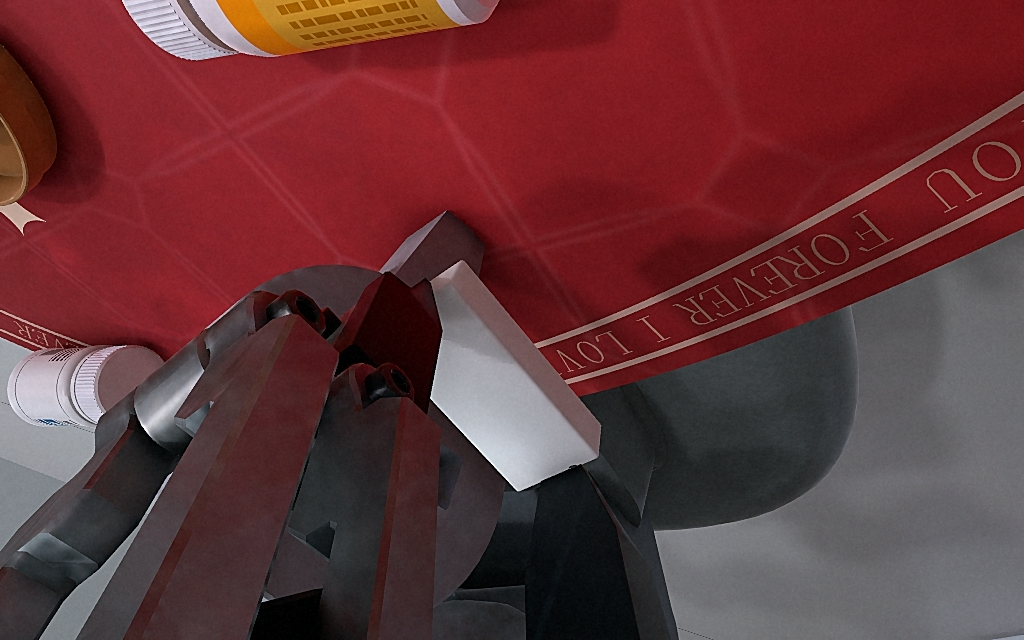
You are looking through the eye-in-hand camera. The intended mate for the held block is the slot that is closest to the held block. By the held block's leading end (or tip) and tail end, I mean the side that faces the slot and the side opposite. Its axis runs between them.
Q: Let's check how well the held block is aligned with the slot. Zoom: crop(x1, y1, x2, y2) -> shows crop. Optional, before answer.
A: crop(170, 180, 590, 600)
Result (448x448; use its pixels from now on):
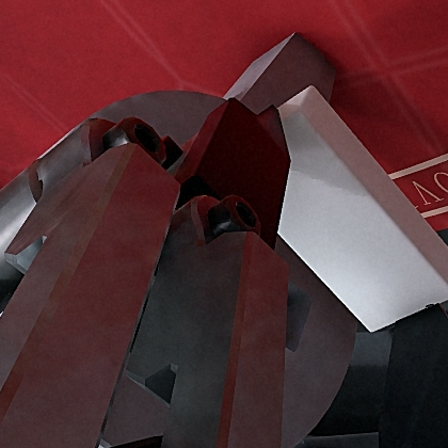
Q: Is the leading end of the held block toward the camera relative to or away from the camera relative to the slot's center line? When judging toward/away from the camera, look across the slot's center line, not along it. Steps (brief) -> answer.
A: Leading end at [302, 238], slot at [219, 267]
Gap along the axis ≈ 25.0 mm
Pushed straight in, it lands at [235, 264]
Its miss has a component of 15.2 px away from the camera
Scale that way ≈ 3.63 px/mm
Offset = 15.2 / 3.63 = 4.2 mm
Answer: Away
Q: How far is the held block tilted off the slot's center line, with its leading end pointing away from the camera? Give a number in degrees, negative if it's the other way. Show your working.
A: If it were straight, the held block would be seen about 42° from end-on
It's seen about 56° from end-on
Its tail end leans 56 - 42 = 14° away from the camera, so its leading end points toward the camera
Answer: -14
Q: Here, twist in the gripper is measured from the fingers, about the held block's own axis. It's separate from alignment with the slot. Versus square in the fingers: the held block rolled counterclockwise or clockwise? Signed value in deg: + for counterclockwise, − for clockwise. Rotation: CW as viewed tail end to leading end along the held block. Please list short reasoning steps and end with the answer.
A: Across its leading end, its midline runs from [222, 151] to [375, 316]
Square in the fingers, that would run from [222, 150] to [374, 316]
So it's rolled about 0°
Answer: 0
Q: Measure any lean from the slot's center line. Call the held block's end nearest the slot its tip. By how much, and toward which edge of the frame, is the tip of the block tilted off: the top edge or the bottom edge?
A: 6° toward the bottom edge
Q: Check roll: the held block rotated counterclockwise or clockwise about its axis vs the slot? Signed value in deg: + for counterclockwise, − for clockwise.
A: -11
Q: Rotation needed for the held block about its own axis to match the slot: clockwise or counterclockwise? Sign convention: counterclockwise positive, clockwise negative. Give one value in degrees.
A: 11
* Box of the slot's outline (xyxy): [104, 174, 313, 353]
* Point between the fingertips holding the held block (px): [341, 207]
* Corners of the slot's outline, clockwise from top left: [137, 174], [313, 298], [295, 353], [104, 229]
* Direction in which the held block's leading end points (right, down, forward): [-0.77, 0.46, 0.44]
